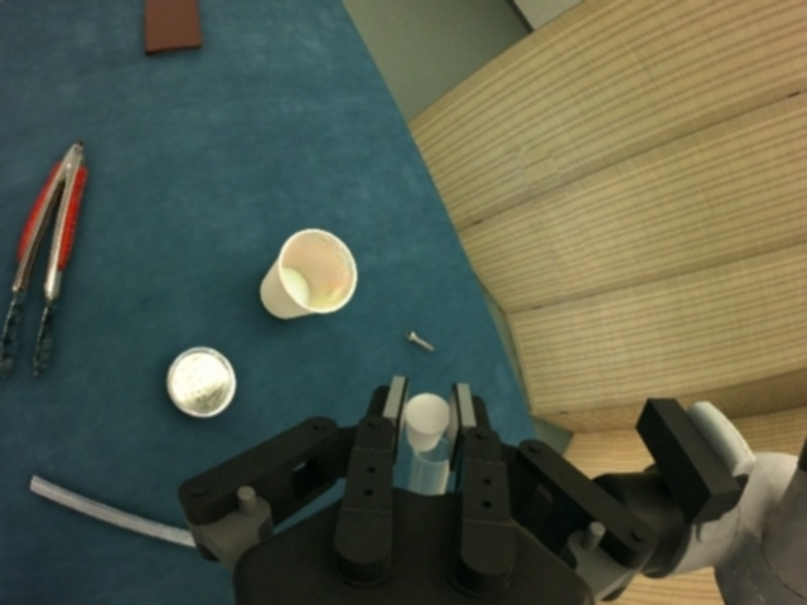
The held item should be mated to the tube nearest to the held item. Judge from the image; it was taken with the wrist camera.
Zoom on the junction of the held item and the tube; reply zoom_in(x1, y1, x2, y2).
zoom_in(340, 360, 470, 490)
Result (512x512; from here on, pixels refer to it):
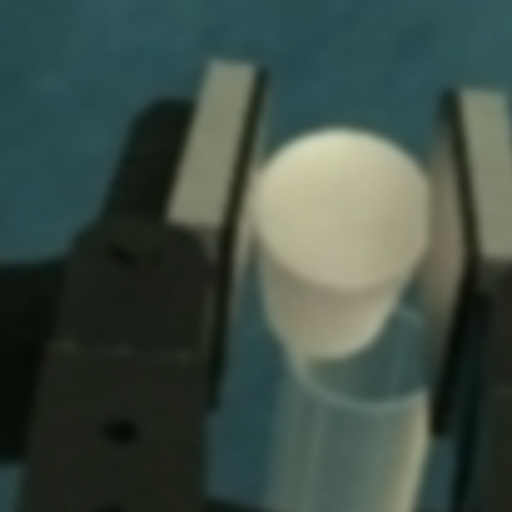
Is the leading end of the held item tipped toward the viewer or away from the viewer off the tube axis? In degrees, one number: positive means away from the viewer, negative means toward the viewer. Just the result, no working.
21.9
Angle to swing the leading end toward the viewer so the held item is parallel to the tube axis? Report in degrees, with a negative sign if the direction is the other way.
21.9
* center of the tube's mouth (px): [367, 349]
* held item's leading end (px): [324, 306]
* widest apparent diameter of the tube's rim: 145 px
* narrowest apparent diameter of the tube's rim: 96 px
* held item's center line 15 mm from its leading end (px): [335, 251]
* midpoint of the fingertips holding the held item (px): [345, 180]
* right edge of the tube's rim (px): [439, 359]
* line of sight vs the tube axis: 47.2 deg
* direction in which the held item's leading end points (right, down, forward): [-0.05, 0.72, 0.69]
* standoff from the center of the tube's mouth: 6.1 mm
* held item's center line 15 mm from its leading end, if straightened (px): [337, 215]
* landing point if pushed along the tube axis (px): [318, 341]
